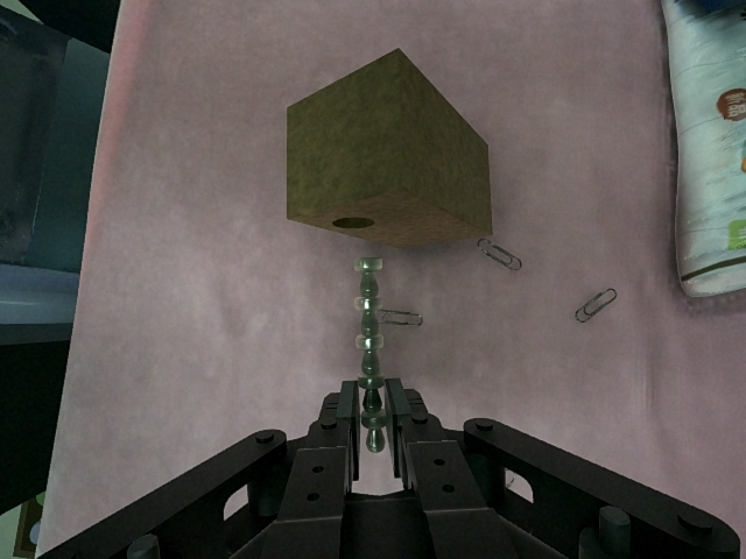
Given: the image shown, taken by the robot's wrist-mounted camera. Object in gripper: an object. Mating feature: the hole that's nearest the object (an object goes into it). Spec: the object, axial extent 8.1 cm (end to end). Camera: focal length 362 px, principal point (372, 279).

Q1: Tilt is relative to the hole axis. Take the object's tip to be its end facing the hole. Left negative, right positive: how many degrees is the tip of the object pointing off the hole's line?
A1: -2°
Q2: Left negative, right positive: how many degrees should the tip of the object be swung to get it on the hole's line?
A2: 2°
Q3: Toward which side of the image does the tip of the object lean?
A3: Left
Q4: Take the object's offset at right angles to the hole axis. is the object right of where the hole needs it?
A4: yes
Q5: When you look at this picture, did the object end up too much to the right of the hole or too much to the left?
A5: right
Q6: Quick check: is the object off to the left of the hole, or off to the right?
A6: It's off to the right.
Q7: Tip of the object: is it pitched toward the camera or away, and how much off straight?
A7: Toward, 8°
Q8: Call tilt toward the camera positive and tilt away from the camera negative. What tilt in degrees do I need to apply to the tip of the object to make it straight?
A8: -8°
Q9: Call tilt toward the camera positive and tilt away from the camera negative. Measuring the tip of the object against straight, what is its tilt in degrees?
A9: +8°
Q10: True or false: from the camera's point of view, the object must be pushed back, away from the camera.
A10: False
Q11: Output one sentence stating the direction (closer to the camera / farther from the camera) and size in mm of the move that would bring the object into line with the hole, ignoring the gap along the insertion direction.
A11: Move it 3.6 mm closer to the camera.
